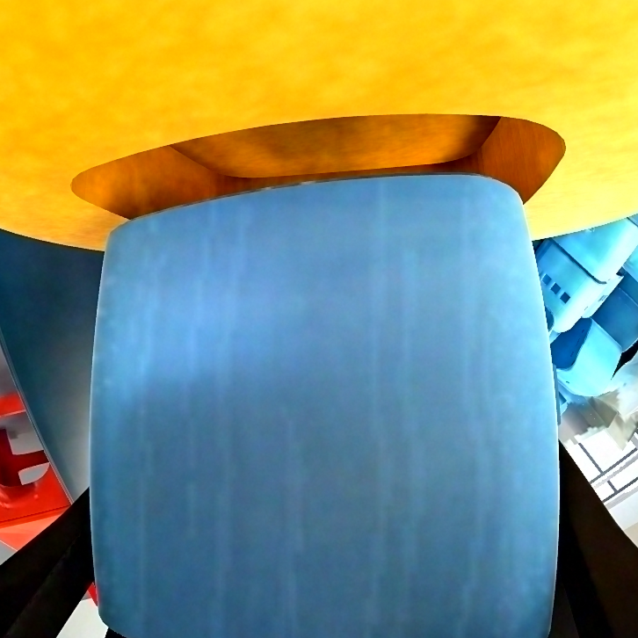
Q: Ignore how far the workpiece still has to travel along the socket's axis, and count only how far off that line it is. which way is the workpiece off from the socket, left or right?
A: left

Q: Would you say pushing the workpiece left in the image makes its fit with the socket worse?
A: Yes

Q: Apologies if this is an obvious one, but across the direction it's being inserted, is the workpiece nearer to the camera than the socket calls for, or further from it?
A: further

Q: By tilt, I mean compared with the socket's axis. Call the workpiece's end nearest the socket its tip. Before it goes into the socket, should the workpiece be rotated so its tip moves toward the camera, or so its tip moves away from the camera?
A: It should be rotated so its tip moves toward the camera.

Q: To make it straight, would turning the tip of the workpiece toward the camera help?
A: Yes

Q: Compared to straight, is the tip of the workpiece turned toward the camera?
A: No
